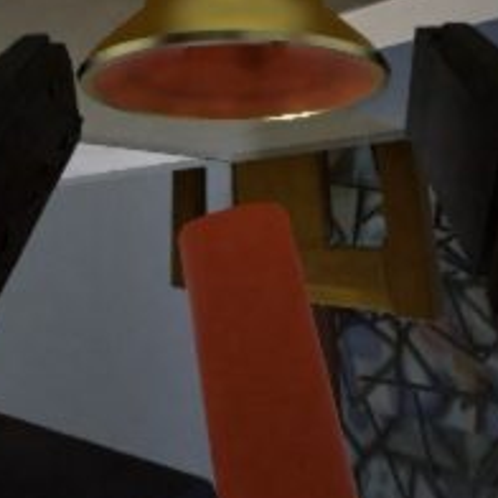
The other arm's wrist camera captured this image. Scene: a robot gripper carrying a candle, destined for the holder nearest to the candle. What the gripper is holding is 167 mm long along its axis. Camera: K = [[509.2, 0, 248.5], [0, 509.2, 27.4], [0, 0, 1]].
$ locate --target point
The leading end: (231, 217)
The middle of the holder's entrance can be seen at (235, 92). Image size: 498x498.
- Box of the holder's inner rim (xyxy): [97, 47, 371, 119]
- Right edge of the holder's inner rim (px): (367, 90)
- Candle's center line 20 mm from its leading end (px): (279, 453)
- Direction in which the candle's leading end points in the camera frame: [-0.22, -0.85, 0.48]
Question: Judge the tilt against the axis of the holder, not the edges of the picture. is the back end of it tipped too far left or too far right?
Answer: right
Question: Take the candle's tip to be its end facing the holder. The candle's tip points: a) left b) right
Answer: a
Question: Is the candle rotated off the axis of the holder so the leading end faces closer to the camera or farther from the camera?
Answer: Farther
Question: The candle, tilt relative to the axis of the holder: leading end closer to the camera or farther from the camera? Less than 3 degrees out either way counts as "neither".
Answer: Farther
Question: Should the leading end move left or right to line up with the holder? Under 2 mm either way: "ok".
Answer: ok
